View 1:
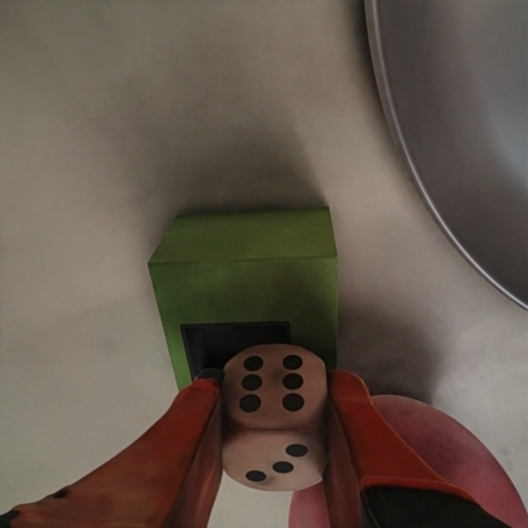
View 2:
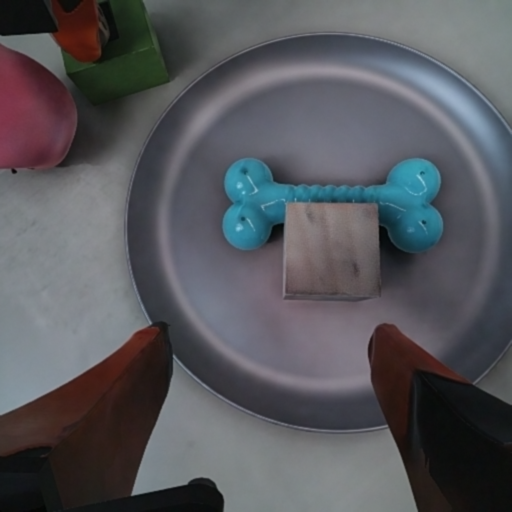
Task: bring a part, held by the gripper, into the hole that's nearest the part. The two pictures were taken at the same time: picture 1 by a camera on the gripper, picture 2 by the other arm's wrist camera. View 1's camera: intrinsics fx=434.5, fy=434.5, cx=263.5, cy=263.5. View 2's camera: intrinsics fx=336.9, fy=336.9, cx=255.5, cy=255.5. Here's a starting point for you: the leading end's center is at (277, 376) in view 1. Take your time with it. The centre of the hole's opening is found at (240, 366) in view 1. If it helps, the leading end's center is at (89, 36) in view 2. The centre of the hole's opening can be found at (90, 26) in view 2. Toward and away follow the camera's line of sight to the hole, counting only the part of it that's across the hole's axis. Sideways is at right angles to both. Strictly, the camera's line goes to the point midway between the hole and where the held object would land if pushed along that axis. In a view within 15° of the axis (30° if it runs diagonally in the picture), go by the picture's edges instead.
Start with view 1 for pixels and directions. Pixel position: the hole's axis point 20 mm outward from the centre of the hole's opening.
(231, 418)
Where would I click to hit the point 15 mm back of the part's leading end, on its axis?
(276, 420)
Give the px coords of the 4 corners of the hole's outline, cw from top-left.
(184, 327), (285, 324), (291, 402), (200, 403)
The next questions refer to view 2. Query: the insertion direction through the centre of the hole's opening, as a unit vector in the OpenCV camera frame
[0.06, 0.18, 0.98]
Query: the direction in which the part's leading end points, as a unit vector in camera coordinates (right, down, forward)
[0.16, 0.13, 0.98]
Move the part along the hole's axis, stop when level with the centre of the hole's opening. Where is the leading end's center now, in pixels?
(92, 40)
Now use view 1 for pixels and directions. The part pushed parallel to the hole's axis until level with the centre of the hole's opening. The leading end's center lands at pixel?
(277, 368)
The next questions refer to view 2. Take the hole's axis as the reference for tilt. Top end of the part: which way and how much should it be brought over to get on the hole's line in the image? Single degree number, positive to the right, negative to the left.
7°
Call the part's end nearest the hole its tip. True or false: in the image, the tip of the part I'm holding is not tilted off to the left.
True
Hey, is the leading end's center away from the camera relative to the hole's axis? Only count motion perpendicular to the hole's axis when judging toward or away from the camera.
No
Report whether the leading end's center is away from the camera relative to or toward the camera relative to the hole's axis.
Toward
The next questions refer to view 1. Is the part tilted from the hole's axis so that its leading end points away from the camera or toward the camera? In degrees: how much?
Toward, 6°
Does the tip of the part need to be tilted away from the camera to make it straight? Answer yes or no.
yes
